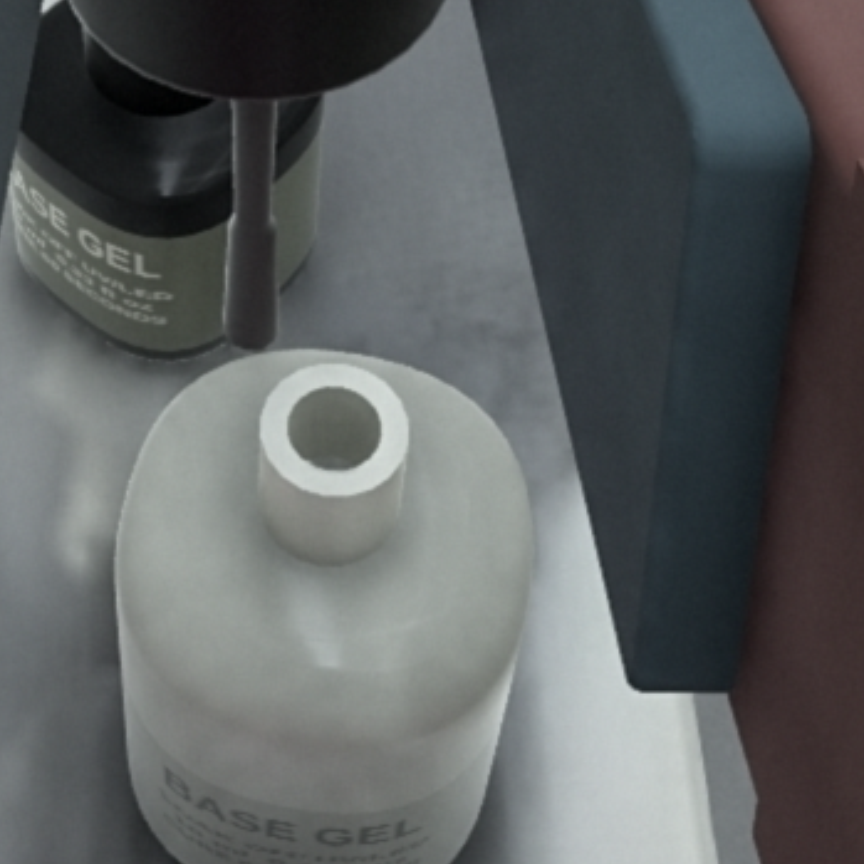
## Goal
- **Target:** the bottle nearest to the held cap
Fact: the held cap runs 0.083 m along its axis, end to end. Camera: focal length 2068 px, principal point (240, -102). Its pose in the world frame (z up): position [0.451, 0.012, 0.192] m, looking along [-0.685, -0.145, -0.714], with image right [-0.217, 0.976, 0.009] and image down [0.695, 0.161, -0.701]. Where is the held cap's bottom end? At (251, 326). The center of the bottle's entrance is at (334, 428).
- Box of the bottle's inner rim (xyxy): [286, 386, 382, 471]
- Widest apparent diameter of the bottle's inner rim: 96 px
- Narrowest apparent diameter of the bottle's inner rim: 84 px
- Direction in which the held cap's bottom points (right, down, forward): [0.00, 0.70, 0.71]
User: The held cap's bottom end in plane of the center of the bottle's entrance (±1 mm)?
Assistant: No
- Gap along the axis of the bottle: 14.4 mm
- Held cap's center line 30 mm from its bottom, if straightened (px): (258, 47)
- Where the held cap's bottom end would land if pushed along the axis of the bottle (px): (248, 432)
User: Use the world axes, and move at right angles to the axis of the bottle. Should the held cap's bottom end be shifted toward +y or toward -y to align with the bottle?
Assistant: +y
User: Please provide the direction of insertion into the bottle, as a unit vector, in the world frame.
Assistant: [0.00, 0.00, -1.00]
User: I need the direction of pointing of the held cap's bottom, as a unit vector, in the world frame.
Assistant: [0.00, 0.01, -1.00]
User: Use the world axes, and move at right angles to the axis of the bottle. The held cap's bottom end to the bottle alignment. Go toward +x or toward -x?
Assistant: -x
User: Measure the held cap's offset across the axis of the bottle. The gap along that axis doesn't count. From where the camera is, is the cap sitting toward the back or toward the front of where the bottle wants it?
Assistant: front
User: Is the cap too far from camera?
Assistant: No
